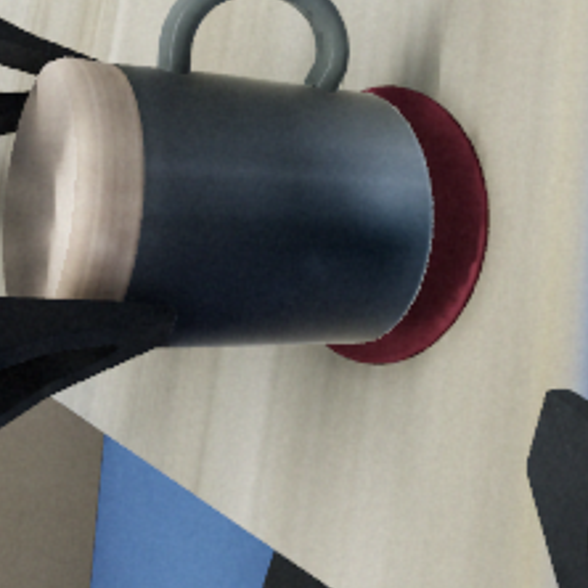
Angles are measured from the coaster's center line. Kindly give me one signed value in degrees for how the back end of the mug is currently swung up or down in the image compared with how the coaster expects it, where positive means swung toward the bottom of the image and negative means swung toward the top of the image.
+6.1°
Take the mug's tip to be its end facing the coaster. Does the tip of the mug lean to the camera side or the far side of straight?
It leans to the camera side, by 8.4°.
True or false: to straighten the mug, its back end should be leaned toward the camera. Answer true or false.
true
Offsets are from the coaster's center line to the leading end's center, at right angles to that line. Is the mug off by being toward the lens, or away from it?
Toward the lens, 8 mm.
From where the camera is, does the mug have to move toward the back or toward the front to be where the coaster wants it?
back
